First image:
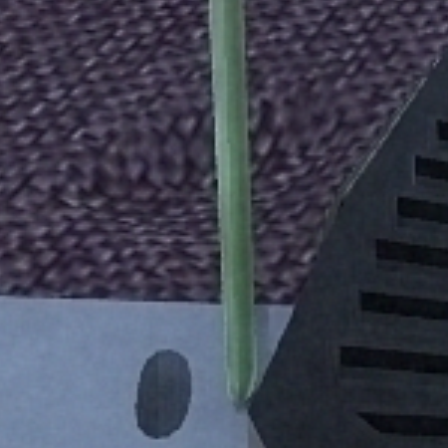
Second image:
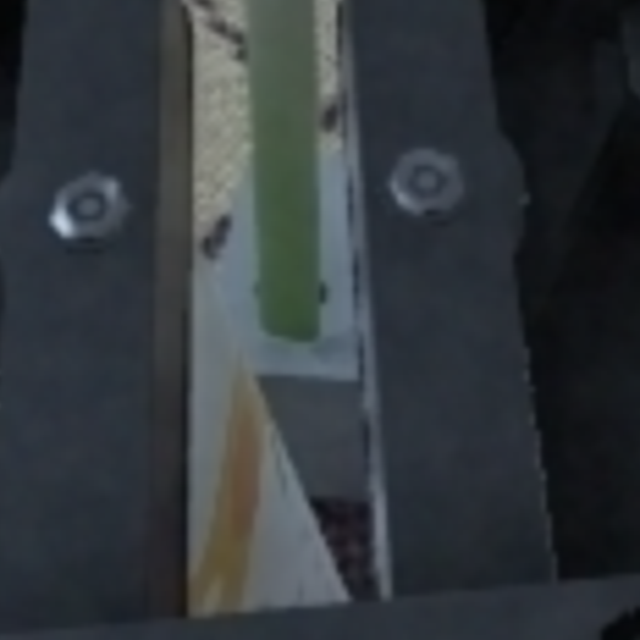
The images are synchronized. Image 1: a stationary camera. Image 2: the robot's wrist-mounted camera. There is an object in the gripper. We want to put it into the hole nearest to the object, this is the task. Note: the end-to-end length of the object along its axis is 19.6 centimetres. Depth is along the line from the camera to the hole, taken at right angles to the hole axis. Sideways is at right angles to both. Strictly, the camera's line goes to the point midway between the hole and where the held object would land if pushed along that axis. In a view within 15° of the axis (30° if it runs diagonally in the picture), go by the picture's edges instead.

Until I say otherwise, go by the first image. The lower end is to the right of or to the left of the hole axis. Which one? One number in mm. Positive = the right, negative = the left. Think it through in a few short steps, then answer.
Lower end at (242, 375), hole at (164, 393)
Gap along the axis ≈ 0.9 mm
Pushed straight in, it lands at (242, 383)
Its miss has a component of 77.7 px to the right
Scale that way ≈ 11.86 px/mm
Offset = 77.7 / 11.86 = 6.6 mm
So: 6.6

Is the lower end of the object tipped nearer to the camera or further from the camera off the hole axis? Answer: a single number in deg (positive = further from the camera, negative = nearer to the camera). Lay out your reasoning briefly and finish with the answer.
Lower end at (242, 375)
30 mm back along its center line: (228, 40)
If it were straight, that would be at (247, 76)
The difference has a component of 42.1 px further from the camera
At about 7.38 px/mm, that's 42.1 / 7.38 = 5.7 mm
Its back end leans asin(5.7 / 30) = 11° that way, so its lower end points nearer to the camera
So: -11

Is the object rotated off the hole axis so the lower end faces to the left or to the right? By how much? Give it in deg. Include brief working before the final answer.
Lower end at (242, 375)
30 mm back along its center line: (228, 40)
If it were straight, that would be at (247, 76)
The difference has a component of 17.7 px to the left
At about 13.47 px/mm, that's 17.7 / 13.47 = 1.3 mm
Its back end leans asin(1.3 / 30) = 2° that way, so its lower end points to the right
So: 2 deg right
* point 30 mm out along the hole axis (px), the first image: (157, 94)
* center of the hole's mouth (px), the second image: (290, 292)
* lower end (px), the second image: (289, 336)
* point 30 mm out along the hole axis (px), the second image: (239, 177)
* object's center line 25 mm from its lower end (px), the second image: (285, 236)
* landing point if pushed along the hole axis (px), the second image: (290, 339)

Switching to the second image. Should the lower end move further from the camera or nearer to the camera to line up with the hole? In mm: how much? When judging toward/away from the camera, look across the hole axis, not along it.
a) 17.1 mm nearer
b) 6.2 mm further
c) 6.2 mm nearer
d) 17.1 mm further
b

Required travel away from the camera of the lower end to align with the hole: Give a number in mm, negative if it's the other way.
6.2
